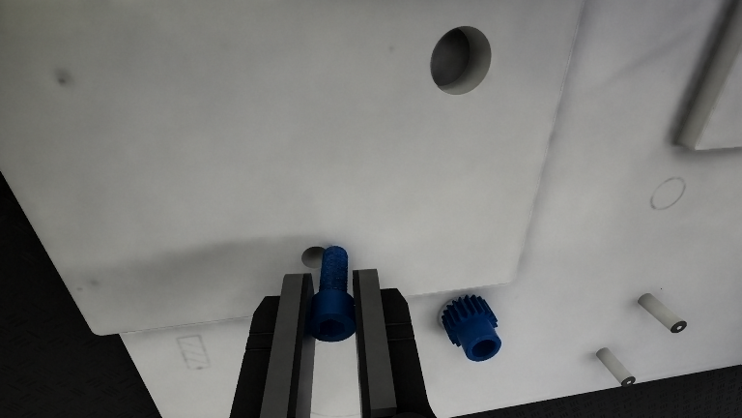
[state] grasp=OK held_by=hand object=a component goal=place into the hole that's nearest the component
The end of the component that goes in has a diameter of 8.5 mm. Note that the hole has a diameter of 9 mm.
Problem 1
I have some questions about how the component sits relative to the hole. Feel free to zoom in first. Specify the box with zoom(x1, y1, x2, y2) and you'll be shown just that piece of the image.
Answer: zoom(270, 210, 410, 350)
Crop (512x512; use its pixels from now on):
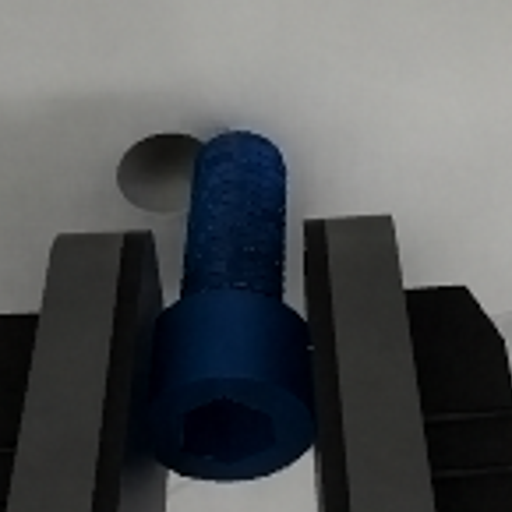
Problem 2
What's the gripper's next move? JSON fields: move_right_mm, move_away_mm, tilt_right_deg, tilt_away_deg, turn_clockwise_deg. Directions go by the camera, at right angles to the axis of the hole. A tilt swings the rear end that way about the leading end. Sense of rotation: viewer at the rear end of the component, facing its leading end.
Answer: {"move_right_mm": -6.5, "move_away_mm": 1.3, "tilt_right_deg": 7, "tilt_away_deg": -7, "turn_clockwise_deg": 0}
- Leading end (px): x=240, y=165
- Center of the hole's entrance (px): x=168, y=175
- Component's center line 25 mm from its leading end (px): x=229, y=400
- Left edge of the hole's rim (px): x=117, y=181
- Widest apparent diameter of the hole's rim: 100 px
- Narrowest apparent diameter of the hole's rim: 80 px
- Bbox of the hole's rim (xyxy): [118, 134, 218, 215]
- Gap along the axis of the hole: 1.4 mm
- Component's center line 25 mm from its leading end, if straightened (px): x=268, y=368
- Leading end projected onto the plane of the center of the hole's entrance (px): x=239, y=155
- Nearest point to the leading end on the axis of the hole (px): x=169, y=185
